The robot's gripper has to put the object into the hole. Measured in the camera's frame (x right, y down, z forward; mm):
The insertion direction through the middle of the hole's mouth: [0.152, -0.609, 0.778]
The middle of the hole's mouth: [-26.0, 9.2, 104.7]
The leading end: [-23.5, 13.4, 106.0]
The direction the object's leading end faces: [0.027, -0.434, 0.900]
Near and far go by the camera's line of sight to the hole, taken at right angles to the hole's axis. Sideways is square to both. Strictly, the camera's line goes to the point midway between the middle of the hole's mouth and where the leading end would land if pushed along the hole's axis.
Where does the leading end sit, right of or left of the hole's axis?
right
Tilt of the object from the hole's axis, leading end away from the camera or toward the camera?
away
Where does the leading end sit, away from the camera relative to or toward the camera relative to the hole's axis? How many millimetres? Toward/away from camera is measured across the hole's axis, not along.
2.5 mm away
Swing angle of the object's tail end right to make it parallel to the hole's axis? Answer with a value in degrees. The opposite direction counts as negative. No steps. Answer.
-1
